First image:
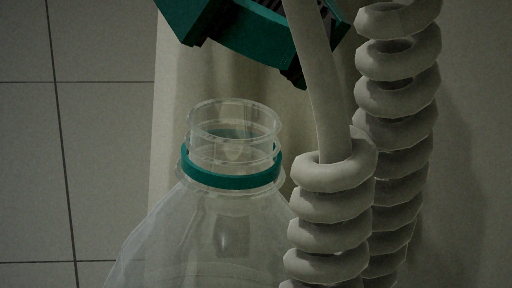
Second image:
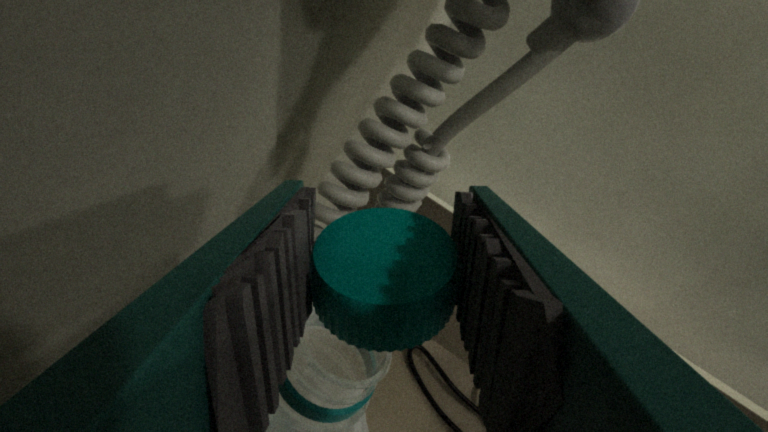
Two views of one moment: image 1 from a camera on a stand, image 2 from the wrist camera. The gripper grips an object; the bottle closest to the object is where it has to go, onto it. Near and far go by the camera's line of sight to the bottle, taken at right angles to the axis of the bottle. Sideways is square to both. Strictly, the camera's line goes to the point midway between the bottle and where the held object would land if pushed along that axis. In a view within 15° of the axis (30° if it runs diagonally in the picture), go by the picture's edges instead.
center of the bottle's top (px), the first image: x=234, y=118
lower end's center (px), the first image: x=237, y=45
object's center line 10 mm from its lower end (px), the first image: x=252, y=13
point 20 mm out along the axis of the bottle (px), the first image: x=239, y=56
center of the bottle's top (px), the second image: x=347, y=334
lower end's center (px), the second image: x=384, y=288
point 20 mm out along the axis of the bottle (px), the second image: x=383, y=285
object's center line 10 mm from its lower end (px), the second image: x=385, y=255
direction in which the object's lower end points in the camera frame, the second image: [-0.03, 0.81, 0.59]
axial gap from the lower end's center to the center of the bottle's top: 21.9 mm
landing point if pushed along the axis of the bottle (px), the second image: x=343, y=344
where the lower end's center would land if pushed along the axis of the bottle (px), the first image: x=232, y=113
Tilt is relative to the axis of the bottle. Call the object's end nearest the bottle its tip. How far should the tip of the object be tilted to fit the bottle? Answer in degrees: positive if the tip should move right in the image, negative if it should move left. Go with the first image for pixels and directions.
+21°
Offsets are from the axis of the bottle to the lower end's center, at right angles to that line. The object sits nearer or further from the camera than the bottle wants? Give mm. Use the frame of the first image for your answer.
Further, 3.2 mm.
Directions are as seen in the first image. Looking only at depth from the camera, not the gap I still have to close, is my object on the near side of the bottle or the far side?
It's on the far side.
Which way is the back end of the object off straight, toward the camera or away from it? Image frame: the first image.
Away from the camera, by 17°.
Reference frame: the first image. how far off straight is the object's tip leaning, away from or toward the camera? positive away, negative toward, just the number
-17°
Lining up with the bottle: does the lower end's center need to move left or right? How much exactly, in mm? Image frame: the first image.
right, 0.8 mm
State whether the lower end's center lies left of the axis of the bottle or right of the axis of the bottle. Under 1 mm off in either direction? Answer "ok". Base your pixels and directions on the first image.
ok
